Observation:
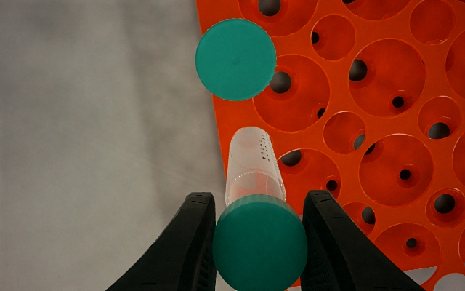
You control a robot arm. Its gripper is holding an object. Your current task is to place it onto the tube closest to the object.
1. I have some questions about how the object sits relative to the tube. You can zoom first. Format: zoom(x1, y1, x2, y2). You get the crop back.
zoom(160, 120, 330, 290)
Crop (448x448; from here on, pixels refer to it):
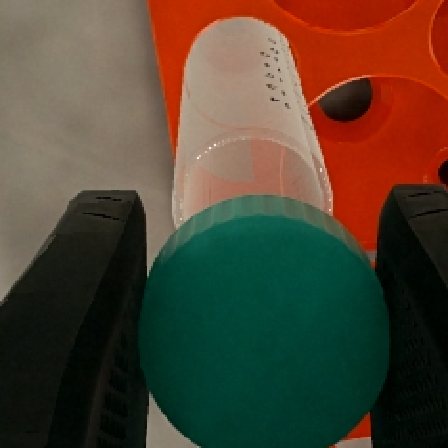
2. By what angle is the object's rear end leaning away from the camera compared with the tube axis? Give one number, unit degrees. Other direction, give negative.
-9
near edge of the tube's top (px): [244, 127]
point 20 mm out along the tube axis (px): [260, 275]
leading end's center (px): [261, 312]
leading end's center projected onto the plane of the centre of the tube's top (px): [254, 240]
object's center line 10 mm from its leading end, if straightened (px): [267, 358]
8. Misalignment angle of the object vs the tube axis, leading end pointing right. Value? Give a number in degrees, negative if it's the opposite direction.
0
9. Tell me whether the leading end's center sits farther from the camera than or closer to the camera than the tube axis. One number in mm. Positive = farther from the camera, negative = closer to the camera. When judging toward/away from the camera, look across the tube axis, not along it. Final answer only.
4
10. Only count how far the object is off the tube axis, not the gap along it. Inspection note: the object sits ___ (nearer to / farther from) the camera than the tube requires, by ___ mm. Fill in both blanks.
Farther from, 4 mm
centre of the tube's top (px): [252, 206]
